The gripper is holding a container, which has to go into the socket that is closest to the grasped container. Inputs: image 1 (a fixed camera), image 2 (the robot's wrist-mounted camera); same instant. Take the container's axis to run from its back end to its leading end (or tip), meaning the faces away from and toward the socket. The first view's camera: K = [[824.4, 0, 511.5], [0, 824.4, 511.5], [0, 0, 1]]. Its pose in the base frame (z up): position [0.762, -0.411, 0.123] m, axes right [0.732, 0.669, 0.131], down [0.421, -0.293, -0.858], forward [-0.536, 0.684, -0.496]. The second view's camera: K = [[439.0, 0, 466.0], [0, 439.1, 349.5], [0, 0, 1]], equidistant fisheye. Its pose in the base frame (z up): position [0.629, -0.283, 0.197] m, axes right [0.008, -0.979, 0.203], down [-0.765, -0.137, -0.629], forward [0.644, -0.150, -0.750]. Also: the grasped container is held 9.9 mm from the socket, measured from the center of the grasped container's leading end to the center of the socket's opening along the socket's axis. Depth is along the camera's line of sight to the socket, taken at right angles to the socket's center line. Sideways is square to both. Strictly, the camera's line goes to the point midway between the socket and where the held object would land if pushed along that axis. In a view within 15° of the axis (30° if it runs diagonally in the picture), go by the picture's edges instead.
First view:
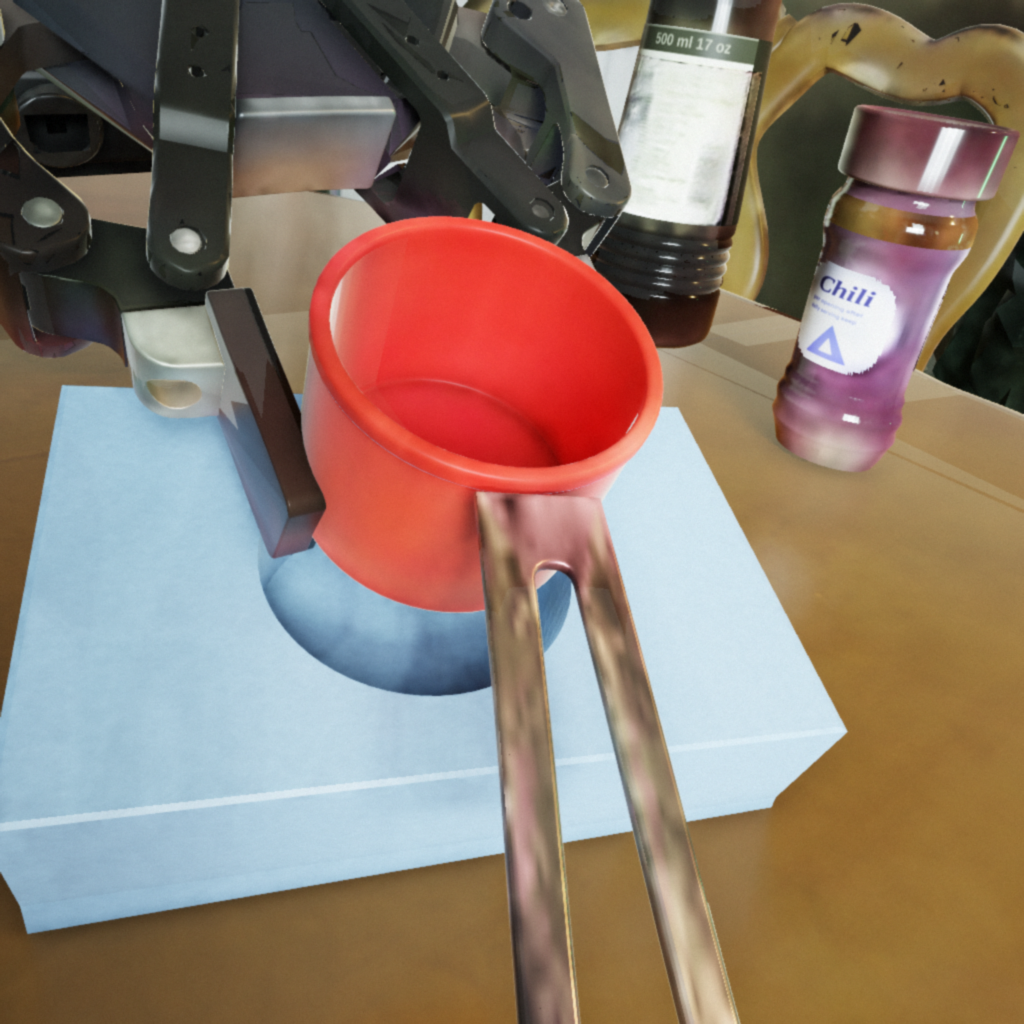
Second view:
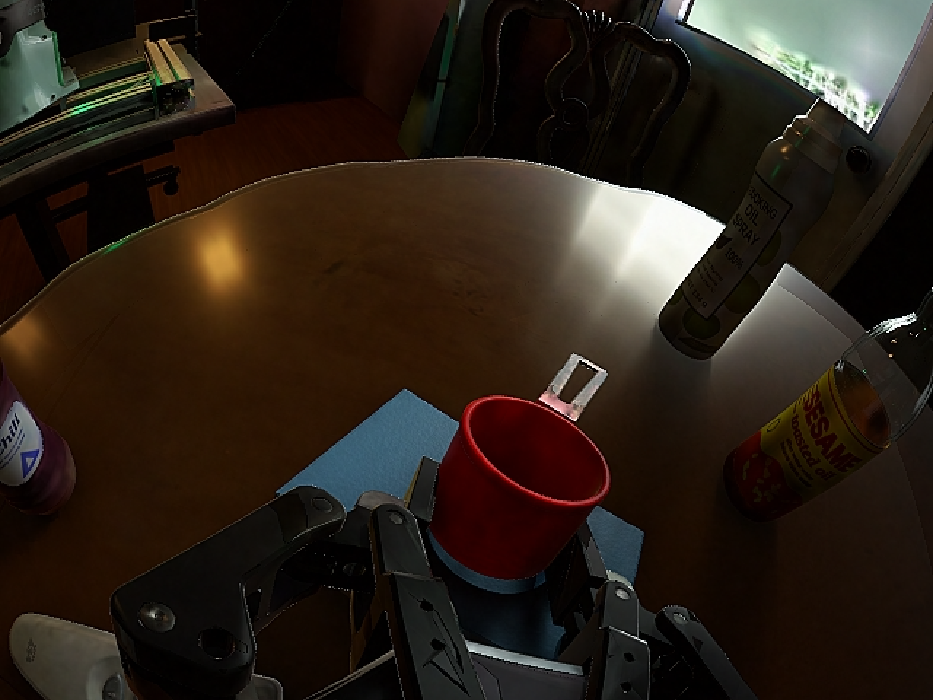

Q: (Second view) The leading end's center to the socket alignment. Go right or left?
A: right

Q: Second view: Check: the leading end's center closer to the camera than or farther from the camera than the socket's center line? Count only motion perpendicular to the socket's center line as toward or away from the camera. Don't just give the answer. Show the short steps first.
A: The second view: leading end at (491, 522), socket at (496, 527)
The first view: leading end at (441, 486), socket at (421, 556)
Let g be the gap along the axis, d the offset away from the second view's camera, and s the offset to the right in the second view
s ≈ -2.6 mm
In the second view it looks 0.6 mm out along the axis: 0.64 g + 0.77 d + 0.01 s = 0.6
In the first view it looks 12.5 mm out along the axis: 0.65 g - 0.73 d - 0.22 s = 12.5
Solving: g = 10.0 mm, d = -7.5 mm
Answer: closer

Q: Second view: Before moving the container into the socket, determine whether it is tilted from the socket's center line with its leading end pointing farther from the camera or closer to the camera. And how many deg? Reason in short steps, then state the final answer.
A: If it were straight, the container would be seen about 40° from end-on
It's seen about 48° from end-on
Its back end leans 48 - 40 = 8° farther from the camera, so its leading end points closer to the camera
Answer: closer, 8°
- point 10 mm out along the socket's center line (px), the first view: (430, 518)
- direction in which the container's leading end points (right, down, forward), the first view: [-0.28, 0.55, 0.78]
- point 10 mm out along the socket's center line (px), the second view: (507, 512)
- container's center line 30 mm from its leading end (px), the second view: (531, 460)
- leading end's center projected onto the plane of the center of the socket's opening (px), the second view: (481, 536)
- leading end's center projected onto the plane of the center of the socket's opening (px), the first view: (431, 524)
